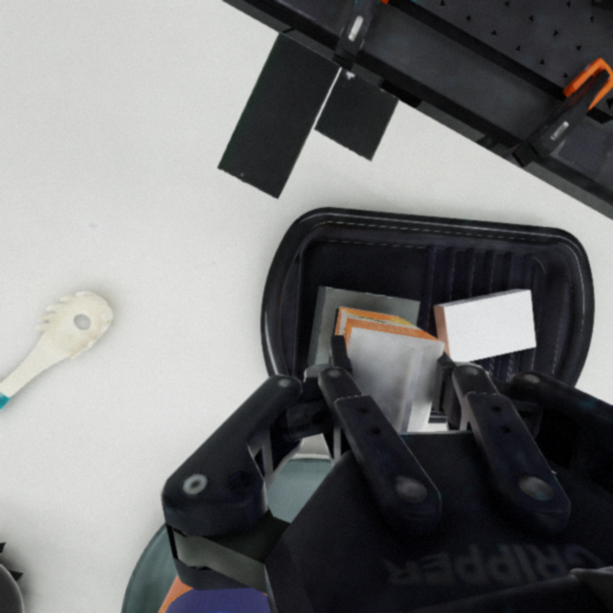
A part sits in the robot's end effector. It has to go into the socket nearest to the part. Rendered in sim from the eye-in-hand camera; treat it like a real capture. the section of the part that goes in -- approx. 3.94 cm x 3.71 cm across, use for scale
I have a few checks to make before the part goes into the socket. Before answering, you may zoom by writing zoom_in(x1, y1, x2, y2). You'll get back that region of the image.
zoom_in(270, 130, 570, 430)
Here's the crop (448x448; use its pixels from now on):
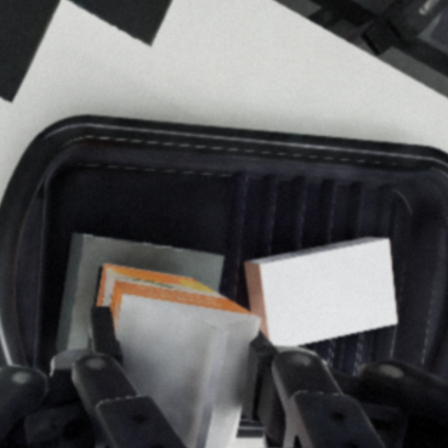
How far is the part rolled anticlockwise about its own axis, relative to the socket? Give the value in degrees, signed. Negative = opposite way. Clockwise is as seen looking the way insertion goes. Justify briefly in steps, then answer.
Across its leading end, its midline runs from (133, 351) to (148, 270)
Matched to the socket, that would run from (133, 352) to (147, 270)
So it's rolled about 1° clockwise
Answer: -1
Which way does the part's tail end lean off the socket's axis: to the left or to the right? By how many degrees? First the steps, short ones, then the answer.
Leading end at (140, 311)
50 mm back along its center line: (162, 342)
If it were straight, that would be at (183, 340)
The difference has a component of 20.0 px to the left
At about 2.85 px/mm, that's 20.0 / 2.85 = 7.0 mm
Its tail end leans asin(7.0 / 50) = 8° that way, so its leading end points to the right
Answer: Left, 8°
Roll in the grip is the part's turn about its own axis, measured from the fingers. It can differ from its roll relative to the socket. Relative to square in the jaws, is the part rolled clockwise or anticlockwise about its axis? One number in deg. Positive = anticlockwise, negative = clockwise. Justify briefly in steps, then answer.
Across its leading end, its midline runs from (133, 351) to (148, 270)
Square in the fingers, that would run from (141, 352) to (140, 270)
So it's rolled about 11° clockwise
Answer: -11
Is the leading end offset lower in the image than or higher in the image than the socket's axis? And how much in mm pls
Higher, 2.4 mm
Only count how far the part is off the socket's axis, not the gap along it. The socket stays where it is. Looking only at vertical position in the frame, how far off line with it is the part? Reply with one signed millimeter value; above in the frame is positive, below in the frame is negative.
+2.4 mm
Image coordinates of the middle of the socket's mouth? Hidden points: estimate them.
(136, 313)
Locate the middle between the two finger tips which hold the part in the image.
(161, 329)
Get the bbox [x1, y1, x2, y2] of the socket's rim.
[86, 266, 184, 358]
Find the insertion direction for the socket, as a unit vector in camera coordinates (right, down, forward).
[-0.11, -0.10, 0.99]
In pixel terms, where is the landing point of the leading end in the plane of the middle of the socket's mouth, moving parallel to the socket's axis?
(135, 308)
